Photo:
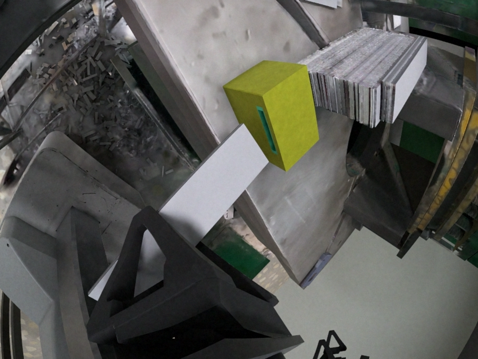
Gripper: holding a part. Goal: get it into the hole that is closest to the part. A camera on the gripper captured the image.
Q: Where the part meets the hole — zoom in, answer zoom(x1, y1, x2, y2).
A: zoom(40, 60, 280, 300)
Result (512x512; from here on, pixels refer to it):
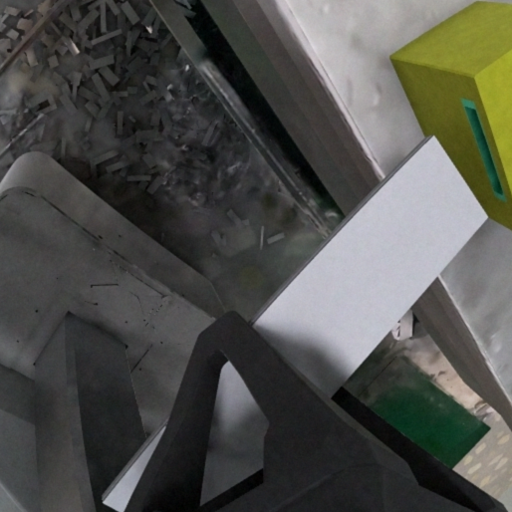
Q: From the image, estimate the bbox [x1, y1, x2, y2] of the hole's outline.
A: [464, 105, 504, 196]
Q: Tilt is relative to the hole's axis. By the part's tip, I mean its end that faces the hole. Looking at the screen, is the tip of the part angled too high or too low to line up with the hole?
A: Too high
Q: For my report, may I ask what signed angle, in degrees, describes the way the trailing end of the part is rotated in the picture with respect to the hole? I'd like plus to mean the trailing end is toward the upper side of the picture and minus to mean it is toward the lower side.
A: -6°
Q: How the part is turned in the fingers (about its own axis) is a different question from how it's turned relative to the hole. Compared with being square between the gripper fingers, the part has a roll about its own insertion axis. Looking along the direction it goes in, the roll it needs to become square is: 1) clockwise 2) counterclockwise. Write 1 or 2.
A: 1
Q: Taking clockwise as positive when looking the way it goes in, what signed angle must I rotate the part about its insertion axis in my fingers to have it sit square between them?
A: 13°
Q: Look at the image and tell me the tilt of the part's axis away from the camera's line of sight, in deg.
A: 65°
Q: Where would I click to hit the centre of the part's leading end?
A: (459, 177)
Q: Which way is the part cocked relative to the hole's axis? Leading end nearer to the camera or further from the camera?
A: Further
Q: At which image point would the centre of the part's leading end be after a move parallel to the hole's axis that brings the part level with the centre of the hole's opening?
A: (482, 158)
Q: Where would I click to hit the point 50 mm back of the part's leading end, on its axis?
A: (355, 290)
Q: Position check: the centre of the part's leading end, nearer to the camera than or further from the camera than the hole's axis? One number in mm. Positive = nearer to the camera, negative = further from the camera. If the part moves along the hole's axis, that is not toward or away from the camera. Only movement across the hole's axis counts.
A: -4.3
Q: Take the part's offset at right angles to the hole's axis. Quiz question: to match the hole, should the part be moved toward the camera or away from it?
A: Toward it
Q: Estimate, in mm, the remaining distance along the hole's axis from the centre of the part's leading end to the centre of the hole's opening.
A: 11.2 mm
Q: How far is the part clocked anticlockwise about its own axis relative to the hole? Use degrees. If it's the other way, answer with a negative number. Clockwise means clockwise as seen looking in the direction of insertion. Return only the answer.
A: 15
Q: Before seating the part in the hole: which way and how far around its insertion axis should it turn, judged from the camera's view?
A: clockwise 15°
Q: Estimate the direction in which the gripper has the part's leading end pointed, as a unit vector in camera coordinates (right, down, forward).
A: [0.64, -0.72, 0.26]
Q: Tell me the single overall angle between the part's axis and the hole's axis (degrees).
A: 7°
